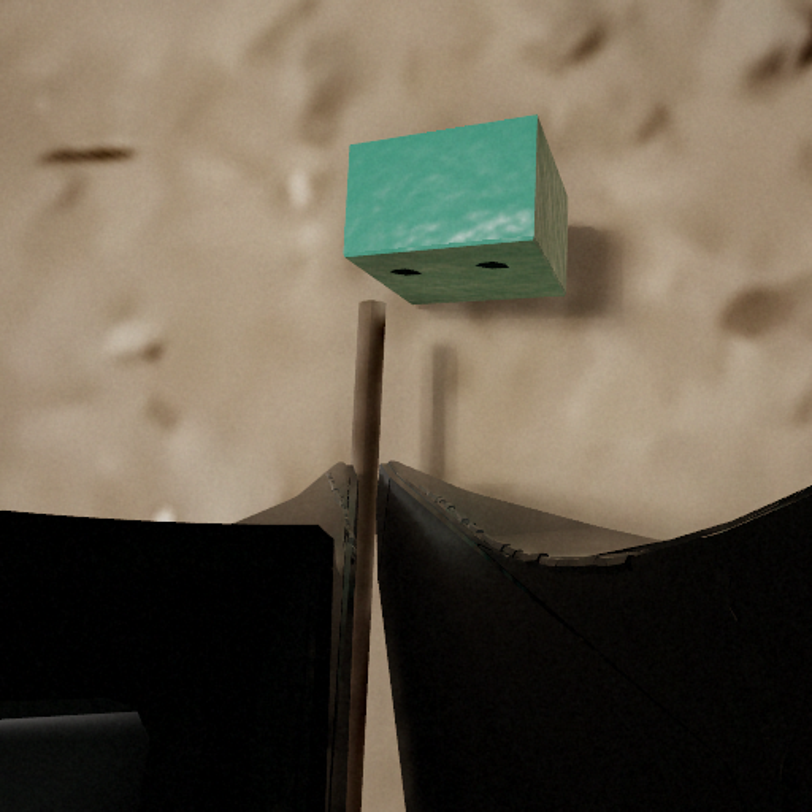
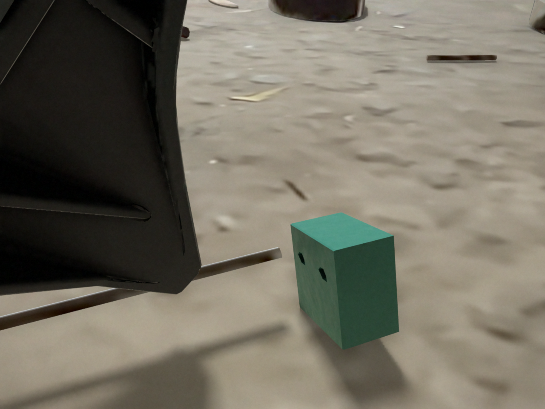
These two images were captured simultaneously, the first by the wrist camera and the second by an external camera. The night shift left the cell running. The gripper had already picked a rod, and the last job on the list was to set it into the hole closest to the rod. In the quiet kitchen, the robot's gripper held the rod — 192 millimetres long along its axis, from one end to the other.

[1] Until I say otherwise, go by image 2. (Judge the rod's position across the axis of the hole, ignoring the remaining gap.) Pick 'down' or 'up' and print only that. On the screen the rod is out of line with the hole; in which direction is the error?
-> up
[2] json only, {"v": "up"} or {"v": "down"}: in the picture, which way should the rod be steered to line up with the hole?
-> {"v": "down"}
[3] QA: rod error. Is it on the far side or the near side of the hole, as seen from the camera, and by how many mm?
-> Far side, 3.7 mm
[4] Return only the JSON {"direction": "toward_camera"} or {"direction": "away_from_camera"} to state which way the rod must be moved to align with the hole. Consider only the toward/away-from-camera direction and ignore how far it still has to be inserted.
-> {"direction": "toward_camera"}
